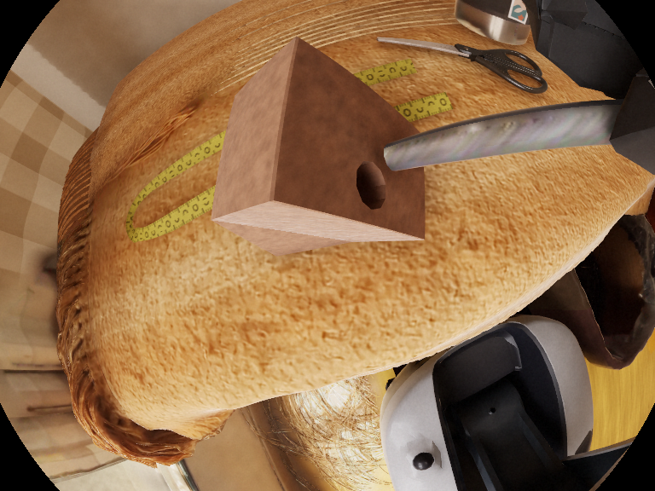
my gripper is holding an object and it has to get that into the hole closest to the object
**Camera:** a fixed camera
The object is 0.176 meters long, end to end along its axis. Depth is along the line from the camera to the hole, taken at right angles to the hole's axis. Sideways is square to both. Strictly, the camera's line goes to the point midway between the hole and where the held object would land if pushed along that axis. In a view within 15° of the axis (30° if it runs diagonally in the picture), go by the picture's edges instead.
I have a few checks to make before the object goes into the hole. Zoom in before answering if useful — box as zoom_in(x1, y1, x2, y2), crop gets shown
zoom_in(310, 90, 510, 290)
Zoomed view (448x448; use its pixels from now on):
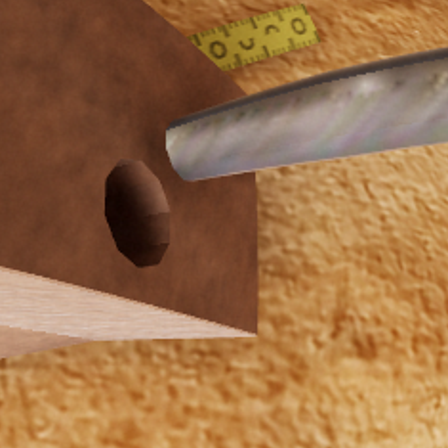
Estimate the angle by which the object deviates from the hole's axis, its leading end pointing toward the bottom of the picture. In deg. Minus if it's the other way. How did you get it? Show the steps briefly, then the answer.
Leading end at [183, 150]
30 mm back along its center line: [372, 108]
If it were straight, that would be at [372, 110]
The difference has a component of 2.1 px toward the top of the picture
At about 7.68 px/mm, that's 2.1 / 7.68 = 0.3 mm
Its tail end leans asin(0.3 / 30) = 1° that way, so its leading end points toward the bottom of the picture
=> +1
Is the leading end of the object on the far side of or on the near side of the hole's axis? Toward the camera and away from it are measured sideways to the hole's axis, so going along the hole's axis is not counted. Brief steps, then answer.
Leading end at [183, 150], hole at [140, 212]
Gap along the axis ≈ 4.2 mm
Pushed straight in, it lands at [160, 156]
Its miss has a component of 33.5 px to the far side
Scale that way ≈ 3.52 px/mm
Offset = 33.5 / 3.52 = 9.5 mm
=> far side
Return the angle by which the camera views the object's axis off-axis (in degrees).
62
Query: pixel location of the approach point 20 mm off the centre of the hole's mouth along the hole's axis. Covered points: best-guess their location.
[266, 189]
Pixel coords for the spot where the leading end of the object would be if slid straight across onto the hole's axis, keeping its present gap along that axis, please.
[164, 208]
